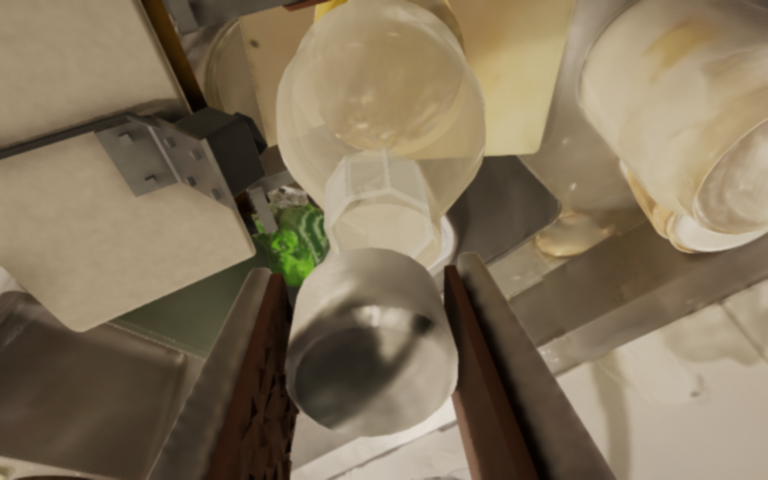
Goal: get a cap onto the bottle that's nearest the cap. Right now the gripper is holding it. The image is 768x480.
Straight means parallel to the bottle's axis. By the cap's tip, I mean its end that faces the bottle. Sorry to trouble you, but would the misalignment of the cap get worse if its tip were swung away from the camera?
Yes
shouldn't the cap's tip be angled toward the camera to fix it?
yes
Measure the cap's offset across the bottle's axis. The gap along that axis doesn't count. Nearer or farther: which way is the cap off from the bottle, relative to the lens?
Farther
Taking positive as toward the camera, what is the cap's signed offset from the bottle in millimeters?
-7.5 mm
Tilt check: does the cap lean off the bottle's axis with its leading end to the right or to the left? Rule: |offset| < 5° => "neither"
neither
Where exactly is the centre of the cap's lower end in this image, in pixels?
(369, 310)
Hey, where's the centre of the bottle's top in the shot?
(379, 233)
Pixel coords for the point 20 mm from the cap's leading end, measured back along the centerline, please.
(373, 385)
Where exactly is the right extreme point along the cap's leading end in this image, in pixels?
(441, 304)
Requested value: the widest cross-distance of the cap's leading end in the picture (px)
146 px
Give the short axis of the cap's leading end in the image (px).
116 px
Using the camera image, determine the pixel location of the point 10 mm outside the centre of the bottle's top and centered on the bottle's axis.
(382, 265)
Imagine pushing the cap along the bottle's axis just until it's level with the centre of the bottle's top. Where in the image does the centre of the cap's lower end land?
(366, 258)
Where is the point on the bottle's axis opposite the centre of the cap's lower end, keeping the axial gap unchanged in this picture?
(384, 285)
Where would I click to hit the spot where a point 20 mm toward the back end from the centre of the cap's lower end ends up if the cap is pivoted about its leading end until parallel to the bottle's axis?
(374, 402)
